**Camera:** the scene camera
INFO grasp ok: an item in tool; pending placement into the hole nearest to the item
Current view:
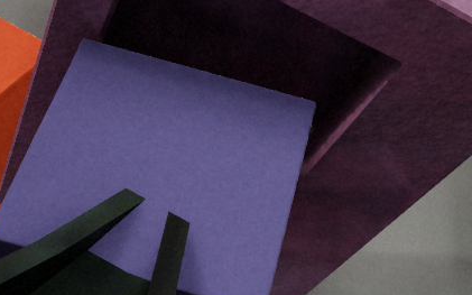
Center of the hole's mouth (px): (225, 83)
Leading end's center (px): (190, 142)
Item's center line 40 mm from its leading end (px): (145, 264)
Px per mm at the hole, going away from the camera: 2.7
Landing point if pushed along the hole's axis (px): (191, 139)
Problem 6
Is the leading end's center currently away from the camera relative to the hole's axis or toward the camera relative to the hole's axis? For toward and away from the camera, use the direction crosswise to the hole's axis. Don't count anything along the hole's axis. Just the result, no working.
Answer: Away
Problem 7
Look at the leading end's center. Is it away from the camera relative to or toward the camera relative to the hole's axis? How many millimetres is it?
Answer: Away, 26 mm
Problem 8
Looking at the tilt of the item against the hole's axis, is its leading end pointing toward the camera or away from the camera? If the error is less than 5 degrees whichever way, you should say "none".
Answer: none
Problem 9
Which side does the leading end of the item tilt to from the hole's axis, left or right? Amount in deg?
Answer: 0 degrees
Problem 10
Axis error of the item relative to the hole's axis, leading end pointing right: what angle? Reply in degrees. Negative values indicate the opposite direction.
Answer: 0
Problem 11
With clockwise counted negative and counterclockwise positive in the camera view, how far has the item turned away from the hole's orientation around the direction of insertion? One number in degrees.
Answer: +14°
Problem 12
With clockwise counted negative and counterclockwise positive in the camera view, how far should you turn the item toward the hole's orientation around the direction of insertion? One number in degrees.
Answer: -14°
